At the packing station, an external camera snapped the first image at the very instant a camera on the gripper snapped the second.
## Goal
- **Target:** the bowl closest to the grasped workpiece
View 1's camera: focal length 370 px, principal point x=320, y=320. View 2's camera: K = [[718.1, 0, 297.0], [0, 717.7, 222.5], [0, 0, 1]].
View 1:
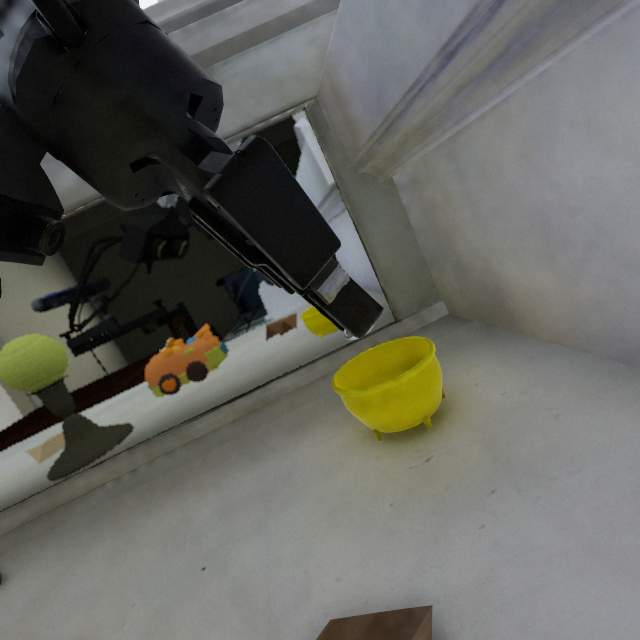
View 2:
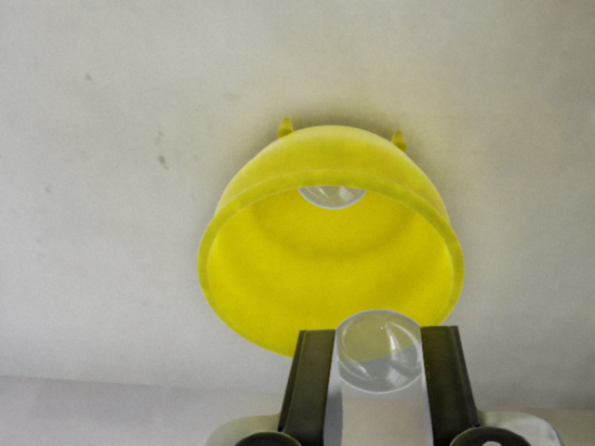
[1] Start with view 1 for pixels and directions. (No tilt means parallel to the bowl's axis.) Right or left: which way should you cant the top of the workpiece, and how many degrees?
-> Right, 8 degrees

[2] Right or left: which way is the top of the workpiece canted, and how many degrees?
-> Left, 8 degrees

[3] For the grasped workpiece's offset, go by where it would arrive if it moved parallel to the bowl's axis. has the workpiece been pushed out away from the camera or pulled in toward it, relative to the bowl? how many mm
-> pushed out away from the camera, 10.4 mm

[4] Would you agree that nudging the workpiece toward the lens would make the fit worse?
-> No

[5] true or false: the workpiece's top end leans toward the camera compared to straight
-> true

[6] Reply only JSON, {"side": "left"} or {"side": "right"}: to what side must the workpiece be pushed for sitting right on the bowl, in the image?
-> {"side": "right"}
